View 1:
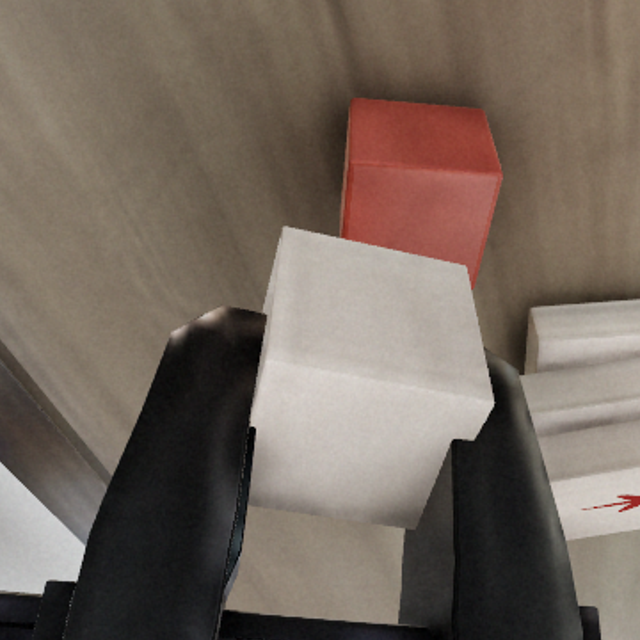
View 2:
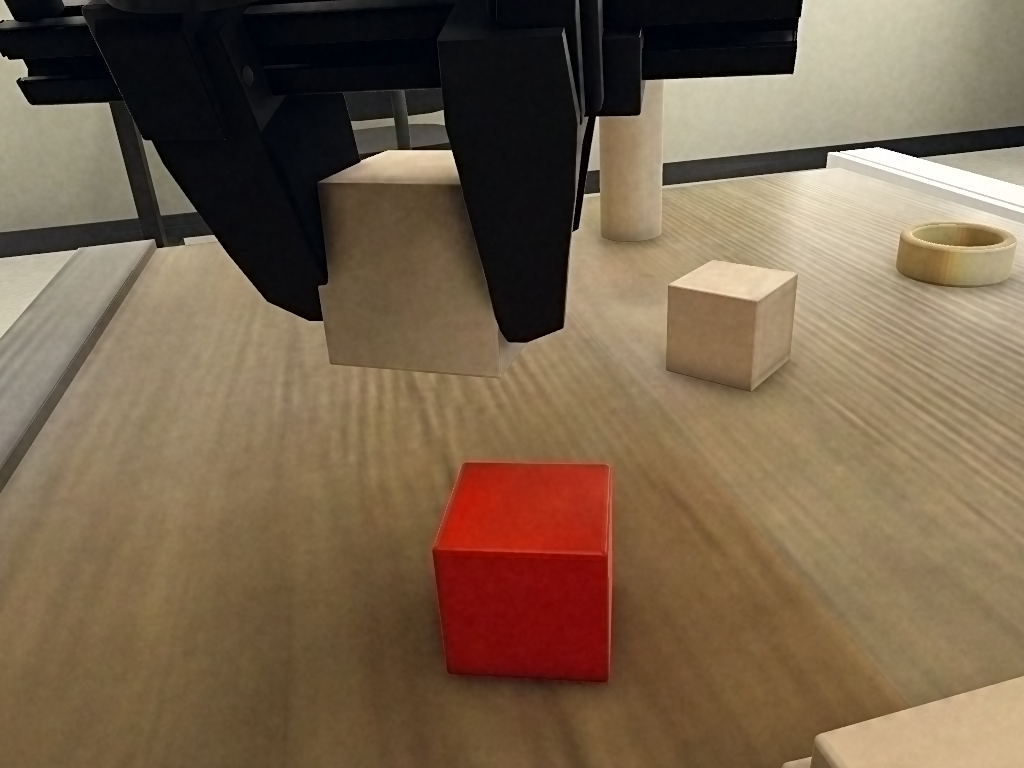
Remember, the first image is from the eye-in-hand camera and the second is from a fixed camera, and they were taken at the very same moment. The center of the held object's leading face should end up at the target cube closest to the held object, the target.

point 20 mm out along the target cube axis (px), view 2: (521, 401)
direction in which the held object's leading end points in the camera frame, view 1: [-0.01, -0.64, 0.77]
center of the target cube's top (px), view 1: (416, 231)
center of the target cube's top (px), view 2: (527, 502)
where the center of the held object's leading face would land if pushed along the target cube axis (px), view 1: (354, 212)
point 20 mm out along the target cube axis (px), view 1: (422, 297)
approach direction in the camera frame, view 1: [0.00, -0.66, 0.75]
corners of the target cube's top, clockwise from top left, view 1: (348, 161), (505, 174), (474, 292), (337, 282)
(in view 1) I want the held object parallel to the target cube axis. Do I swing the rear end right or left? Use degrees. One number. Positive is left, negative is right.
1
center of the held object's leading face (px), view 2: (446, 338)
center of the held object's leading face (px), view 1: (352, 315)
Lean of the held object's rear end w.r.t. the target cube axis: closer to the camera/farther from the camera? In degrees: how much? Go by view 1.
closer, 1°
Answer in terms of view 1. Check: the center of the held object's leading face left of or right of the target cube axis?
left
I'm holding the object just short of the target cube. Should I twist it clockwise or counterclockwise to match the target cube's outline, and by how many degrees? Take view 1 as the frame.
Counterclockwise, 10 degrees.
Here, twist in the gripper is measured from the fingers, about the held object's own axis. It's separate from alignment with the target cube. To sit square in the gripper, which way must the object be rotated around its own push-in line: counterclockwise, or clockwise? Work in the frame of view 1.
It must be rotated counterclockwise, by 6 degrees.
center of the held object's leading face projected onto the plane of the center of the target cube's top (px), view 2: (461, 490)
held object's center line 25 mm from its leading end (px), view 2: (433, 188)
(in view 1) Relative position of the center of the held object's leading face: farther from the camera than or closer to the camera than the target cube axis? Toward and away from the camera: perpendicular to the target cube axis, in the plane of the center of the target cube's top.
closer
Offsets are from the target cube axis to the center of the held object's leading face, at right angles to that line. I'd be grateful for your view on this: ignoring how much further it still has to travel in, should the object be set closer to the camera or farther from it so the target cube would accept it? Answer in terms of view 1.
farther
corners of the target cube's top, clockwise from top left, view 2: (461, 459), (611, 461), (608, 555), (429, 549)
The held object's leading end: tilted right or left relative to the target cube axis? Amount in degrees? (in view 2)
left, 1°
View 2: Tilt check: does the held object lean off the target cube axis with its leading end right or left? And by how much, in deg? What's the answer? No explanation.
left, 1°
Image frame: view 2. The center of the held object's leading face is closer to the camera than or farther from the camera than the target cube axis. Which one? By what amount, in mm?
farther, 5.7 mm
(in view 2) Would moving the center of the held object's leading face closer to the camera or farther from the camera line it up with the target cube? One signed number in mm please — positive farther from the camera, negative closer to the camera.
-5.7
